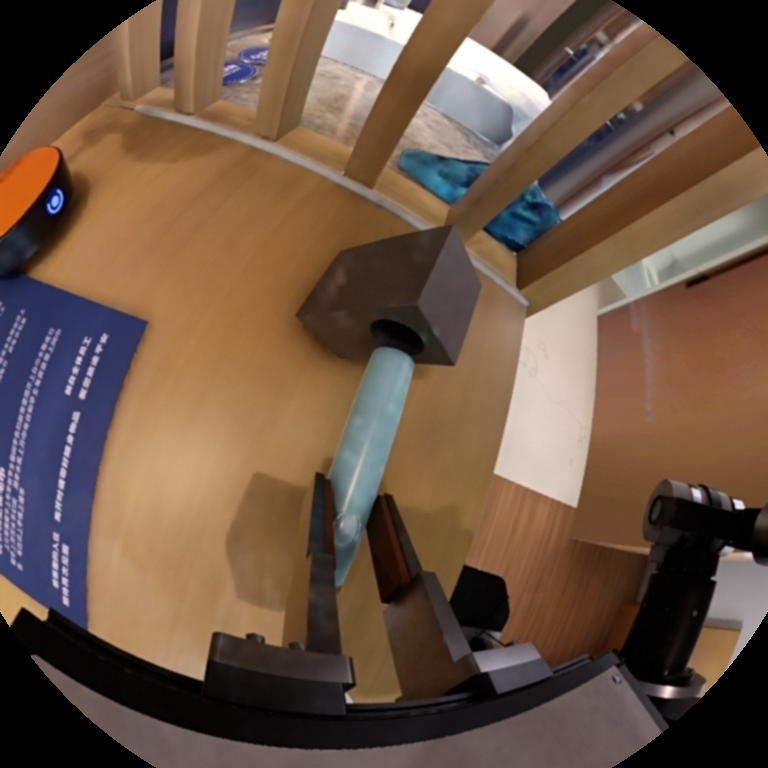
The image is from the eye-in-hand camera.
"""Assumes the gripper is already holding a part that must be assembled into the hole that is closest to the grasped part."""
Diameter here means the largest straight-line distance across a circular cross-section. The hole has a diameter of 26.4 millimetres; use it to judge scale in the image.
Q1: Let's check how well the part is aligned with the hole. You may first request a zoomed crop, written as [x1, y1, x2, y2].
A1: [250, 290, 470, 510]
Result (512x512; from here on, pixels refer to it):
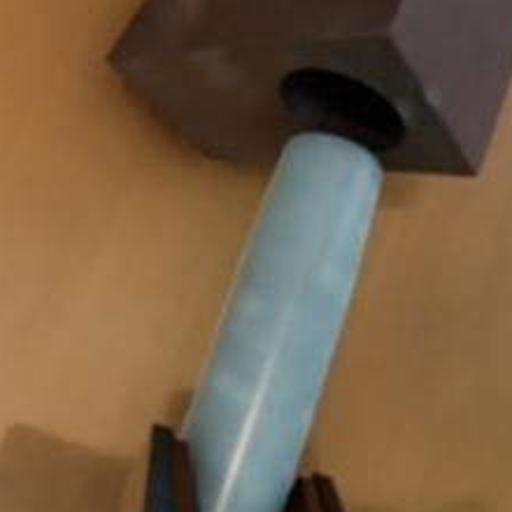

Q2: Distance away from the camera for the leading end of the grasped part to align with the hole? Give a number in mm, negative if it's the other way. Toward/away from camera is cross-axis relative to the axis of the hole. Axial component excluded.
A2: -5

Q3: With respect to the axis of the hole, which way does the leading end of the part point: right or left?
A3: left

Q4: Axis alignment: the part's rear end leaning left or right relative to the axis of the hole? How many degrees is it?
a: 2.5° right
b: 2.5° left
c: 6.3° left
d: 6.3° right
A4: d

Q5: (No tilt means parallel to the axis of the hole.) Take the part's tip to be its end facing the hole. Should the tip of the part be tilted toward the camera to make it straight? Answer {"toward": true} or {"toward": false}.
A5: {"toward": false}

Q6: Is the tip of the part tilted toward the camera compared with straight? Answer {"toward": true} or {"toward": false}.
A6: {"toward": true}

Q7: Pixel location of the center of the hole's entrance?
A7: (341, 112)

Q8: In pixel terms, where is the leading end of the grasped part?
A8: (337, 150)

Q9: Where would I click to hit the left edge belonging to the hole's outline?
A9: (279, 84)

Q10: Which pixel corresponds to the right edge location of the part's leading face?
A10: (382, 165)

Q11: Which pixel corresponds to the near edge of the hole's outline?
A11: (356, 79)

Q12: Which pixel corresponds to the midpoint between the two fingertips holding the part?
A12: (228, 488)

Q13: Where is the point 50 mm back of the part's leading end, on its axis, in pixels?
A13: (256, 397)

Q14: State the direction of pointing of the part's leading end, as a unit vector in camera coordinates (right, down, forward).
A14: [0.30, -0.92, 0.24]

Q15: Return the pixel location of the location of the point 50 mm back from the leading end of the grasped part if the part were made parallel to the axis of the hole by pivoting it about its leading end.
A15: (228, 385)

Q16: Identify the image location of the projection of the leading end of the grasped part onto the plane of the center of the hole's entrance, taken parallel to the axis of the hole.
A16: (347, 128)

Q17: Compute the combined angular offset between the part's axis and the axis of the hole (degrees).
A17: 9.1°
